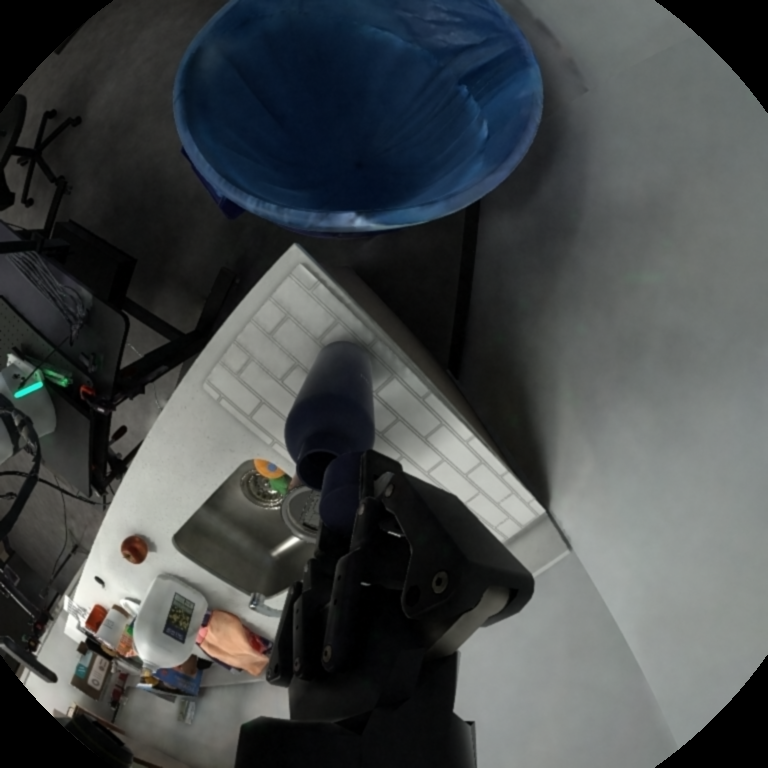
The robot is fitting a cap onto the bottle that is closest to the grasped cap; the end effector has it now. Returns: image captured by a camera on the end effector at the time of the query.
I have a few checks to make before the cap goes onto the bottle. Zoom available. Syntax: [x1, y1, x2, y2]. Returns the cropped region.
[230, 360, 480, 610]
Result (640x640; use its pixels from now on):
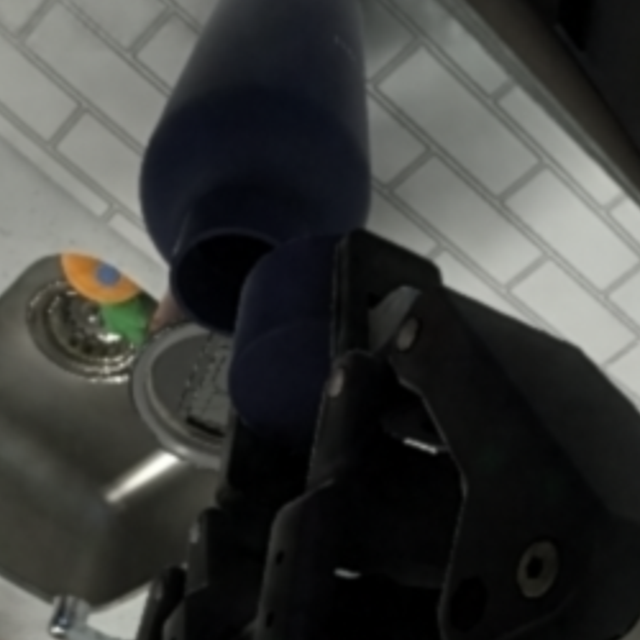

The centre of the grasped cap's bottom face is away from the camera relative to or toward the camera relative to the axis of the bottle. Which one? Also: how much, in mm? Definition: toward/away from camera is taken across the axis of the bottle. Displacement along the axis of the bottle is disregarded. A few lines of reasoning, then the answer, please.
Leading end at x=336, y=306, bottle at x=237, y=285
Gap along the axis ≈ 25.6 mm
Pushed straight on, it lands at x=336, y=243
Its miss has a component of 53.1 px toward the camera
Scale that way ≈ 3.18 px/mm
Offset = 53.1 / 3.18 = 16.7 mm
So: 16.7 mm toward

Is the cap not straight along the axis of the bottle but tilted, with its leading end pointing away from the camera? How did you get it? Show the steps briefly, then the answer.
Leading end at x=336, y=306
10 mm back along its center line: x=335, y=337
If it were straight, that would be at x=336, y=335
The difference has a component of 2.0 px away from the camera
At about 3.53 px/mm, that's 2.0 / 3.53 = 0.6 mm
Its tail end leans asin(0.6 / 10) = 3° that way, so its leading end points toward the camera
So: No

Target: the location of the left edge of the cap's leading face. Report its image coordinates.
x=241, y=295

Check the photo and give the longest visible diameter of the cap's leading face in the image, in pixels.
190

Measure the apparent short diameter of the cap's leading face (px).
140

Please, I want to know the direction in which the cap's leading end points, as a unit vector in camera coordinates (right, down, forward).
[-0.03, -0.42, 0.91]

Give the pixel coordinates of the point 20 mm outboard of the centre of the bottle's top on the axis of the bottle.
x=229, y=335

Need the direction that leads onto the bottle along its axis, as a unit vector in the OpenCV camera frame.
[-0.06, -0.36, 0.93]

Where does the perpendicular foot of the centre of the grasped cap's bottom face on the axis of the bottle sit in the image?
x=226, y=350

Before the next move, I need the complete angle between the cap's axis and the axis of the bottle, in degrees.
3
